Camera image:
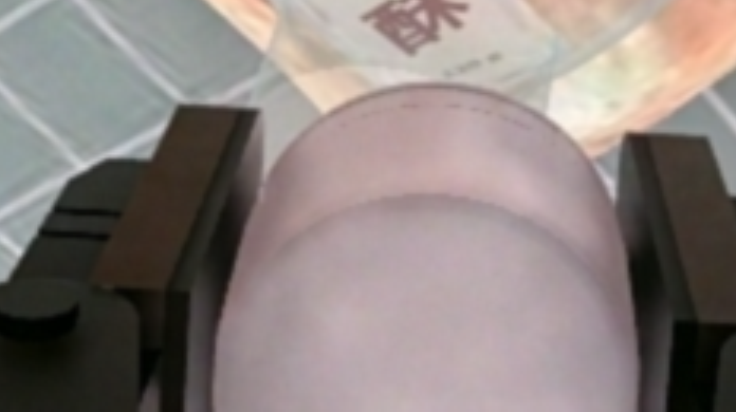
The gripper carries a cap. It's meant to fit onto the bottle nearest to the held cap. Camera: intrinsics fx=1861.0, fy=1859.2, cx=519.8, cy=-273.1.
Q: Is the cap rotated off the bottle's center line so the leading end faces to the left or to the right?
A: Left
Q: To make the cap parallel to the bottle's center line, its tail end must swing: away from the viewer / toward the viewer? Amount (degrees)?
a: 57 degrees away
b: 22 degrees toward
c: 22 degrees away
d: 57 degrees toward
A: c
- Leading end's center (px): (434, 257)
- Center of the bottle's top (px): (382, 182)
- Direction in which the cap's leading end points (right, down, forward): [-0.02, -0.18, 0.98]
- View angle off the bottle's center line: 46 degrees
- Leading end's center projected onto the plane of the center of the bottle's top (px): (447, 194)
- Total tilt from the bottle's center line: 22 degrees
